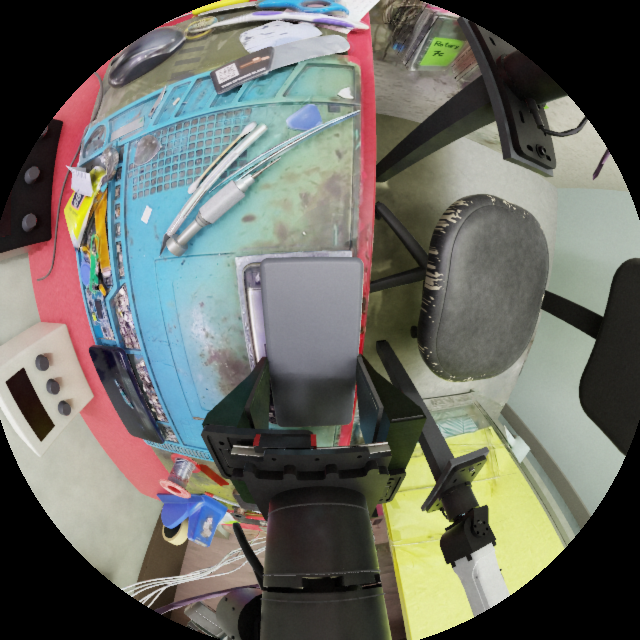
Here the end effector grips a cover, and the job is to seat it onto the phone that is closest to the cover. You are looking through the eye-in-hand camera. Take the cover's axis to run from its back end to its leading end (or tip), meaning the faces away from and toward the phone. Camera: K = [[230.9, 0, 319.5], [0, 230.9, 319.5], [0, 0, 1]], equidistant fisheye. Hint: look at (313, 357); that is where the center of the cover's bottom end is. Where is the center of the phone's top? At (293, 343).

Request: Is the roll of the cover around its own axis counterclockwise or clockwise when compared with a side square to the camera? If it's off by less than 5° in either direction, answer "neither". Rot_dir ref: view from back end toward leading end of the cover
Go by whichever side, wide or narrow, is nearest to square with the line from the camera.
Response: neither
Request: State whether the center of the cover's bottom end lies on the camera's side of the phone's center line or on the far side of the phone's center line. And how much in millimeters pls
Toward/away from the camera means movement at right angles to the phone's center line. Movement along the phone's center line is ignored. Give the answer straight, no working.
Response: Far side, 8.6 mm
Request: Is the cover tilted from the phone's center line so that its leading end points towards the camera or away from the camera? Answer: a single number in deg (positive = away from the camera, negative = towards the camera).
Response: +1
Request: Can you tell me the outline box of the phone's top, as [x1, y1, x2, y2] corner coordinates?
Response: [246, 285, 335, 388]
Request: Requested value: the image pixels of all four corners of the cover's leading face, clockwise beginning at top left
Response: (259, 258), (363, 257), (351, 424), (277, 426)
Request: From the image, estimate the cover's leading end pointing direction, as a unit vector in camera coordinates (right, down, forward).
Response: [-0.05, -0.35, 0.94]
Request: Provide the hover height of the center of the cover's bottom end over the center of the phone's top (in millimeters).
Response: 5.8 mm
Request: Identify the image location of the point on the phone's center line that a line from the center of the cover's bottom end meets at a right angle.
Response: (293, 346)
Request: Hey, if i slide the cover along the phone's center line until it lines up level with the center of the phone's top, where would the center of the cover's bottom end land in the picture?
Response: (313, 353)
